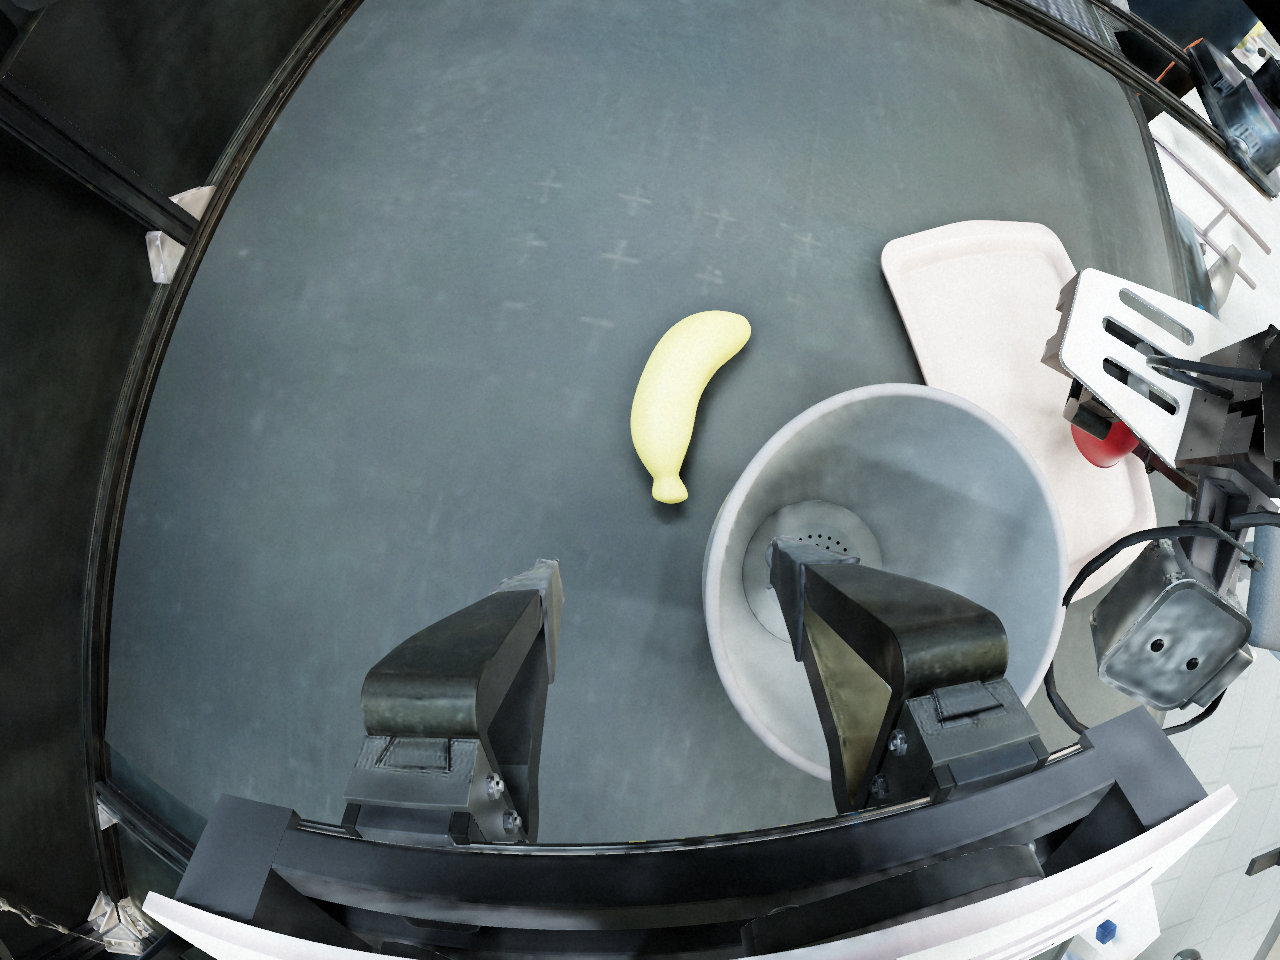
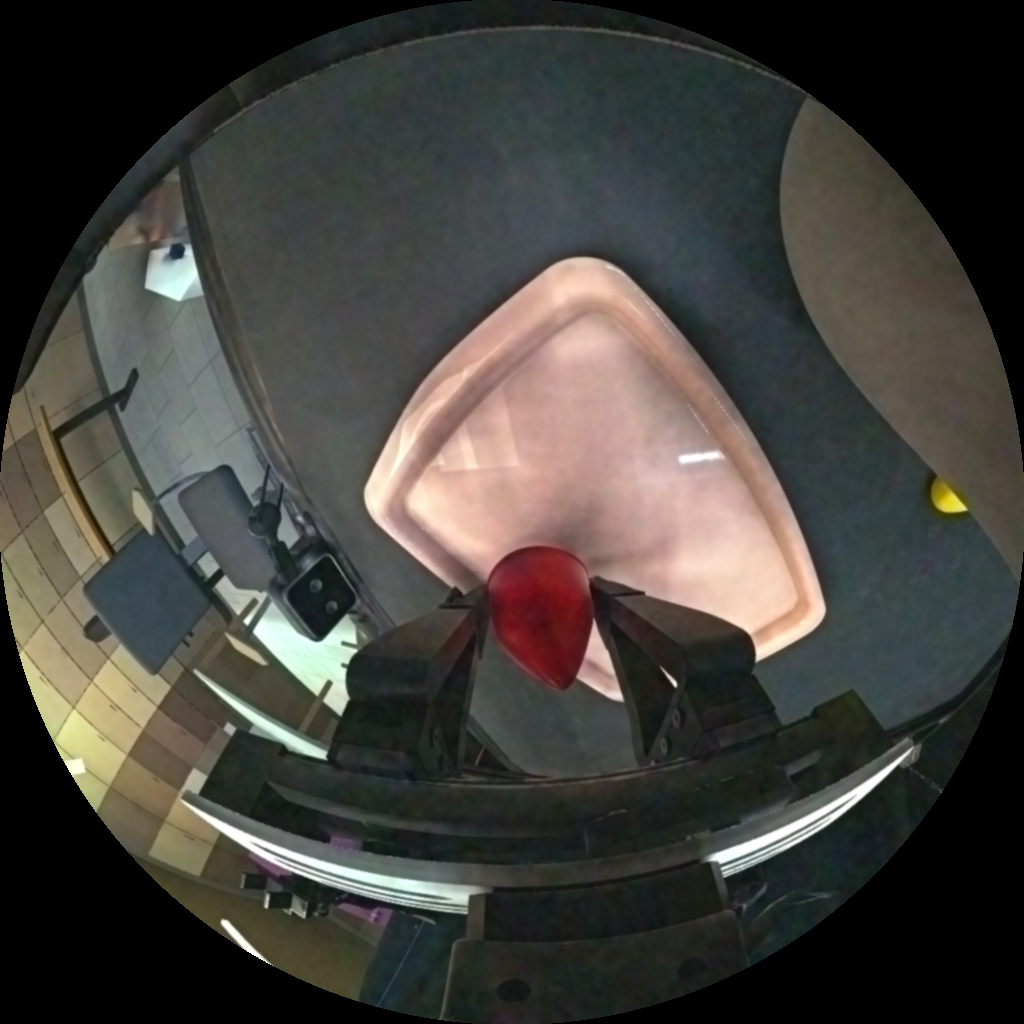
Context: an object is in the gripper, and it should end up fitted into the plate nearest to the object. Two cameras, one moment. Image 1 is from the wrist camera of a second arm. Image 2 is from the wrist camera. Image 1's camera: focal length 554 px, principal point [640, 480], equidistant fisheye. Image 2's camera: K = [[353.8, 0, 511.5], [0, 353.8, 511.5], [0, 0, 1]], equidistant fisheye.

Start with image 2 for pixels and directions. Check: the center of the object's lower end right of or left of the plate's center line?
Left

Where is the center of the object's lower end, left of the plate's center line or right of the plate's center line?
Left

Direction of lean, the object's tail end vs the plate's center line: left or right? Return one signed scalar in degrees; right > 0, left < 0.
+14

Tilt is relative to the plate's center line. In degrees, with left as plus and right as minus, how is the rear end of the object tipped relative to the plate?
-14°

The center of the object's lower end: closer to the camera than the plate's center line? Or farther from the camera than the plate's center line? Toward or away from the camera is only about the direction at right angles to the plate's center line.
Closer

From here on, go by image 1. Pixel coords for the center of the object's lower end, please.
[1097, 431]

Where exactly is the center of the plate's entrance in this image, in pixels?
[1046, 397]

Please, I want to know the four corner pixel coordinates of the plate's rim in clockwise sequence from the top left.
[884, 251], [1054, 229], [1157, 529], [1003, 615]

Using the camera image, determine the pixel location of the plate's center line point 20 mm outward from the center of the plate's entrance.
[1068, 388]

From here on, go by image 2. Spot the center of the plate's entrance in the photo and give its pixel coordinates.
[622, 579]

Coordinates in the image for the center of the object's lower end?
[539, 583]

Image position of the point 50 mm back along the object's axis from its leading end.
[551, 691]

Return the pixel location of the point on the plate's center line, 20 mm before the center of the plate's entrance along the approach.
[622, 614]

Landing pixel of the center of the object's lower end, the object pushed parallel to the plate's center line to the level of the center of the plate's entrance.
[544, 564]

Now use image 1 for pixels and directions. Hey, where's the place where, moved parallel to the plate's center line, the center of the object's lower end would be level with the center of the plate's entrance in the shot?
[1084, 435]
